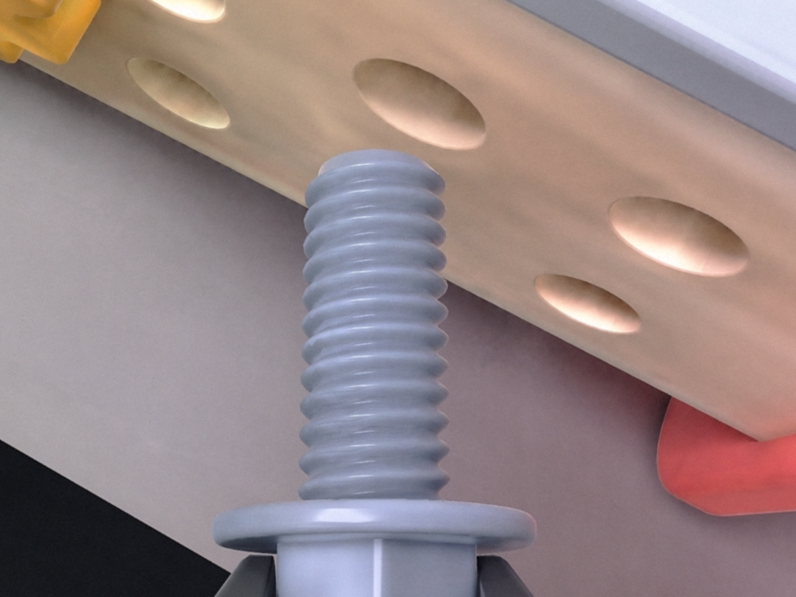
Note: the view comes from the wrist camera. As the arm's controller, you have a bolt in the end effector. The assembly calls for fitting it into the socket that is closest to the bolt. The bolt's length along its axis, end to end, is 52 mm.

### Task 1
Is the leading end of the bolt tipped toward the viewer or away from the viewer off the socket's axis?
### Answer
Away
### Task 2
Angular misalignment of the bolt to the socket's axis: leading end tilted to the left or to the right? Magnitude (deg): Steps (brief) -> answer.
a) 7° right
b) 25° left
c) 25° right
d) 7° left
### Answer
Leading end at (379, 173)
30 mm back along its center line: (379, 435)
If it were straight, that would be at (254, 406)
The difference has a component of 122.0 px to the right
At about 9.44 px/mm, that's 122.0 / 9.44 = 12.9 mm
Its rear end leans asin(12.9 / 30) = 25° that way, so its leading end points to the left
Answer: b
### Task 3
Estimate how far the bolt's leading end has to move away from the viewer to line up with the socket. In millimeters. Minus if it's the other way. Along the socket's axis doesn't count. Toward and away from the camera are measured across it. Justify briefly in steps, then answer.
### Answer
Leading end at (379, 173), socket at (419, 105)
Gap along the axis ≈ 11.7 mm
Pushed straight in, it lands at (423, 89)
Its miss has a component of 16.1 px toward the viewer
Scale that way ≈ 3.86 px/mm
Offset = 16.1 / 3.86 = 4.2 mm
Answer: 4.2
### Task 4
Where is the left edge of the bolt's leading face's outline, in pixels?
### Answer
(316, 167)
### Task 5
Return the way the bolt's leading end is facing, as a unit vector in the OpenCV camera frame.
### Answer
[0.00, -0.96, 0.28]
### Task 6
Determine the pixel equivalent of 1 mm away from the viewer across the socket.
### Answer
3.7
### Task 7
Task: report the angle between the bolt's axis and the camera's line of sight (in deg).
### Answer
65°
